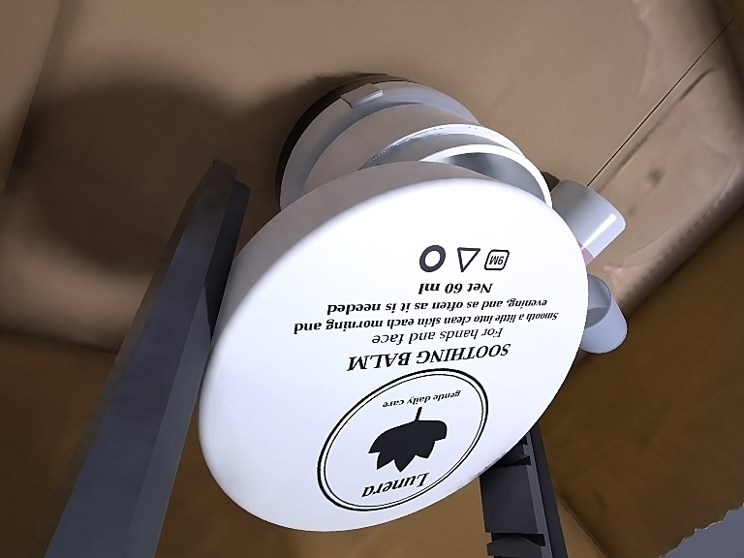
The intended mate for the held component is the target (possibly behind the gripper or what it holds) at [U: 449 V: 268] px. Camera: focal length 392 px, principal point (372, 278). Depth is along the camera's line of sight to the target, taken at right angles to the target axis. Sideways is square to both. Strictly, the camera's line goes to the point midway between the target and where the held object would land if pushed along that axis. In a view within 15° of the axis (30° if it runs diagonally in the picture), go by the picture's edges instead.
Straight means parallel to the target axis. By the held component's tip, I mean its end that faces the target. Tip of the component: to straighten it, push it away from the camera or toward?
Toward
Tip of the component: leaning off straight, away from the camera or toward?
Away
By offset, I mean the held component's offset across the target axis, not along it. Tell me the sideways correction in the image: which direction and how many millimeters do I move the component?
Right, 20.2 mm
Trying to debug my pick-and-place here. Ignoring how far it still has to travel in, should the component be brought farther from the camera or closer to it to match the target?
Farther
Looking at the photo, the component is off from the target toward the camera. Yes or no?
Yes
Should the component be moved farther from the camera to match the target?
Yes
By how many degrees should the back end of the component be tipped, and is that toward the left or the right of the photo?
6°, toward the left.
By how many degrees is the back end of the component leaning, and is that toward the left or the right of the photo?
6°, toward the right.
